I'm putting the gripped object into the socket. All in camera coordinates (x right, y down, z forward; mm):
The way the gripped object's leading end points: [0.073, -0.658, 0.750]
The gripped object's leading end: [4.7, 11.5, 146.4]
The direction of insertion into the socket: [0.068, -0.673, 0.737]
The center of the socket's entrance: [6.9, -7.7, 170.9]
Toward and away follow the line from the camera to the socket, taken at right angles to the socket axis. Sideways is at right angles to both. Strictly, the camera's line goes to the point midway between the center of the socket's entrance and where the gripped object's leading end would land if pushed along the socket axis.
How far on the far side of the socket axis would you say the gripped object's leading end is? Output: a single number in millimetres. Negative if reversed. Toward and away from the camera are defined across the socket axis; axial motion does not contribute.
-2.3
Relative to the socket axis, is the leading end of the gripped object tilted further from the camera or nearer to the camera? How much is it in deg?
Further, 1°
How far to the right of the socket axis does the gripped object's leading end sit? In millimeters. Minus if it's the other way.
-0.1
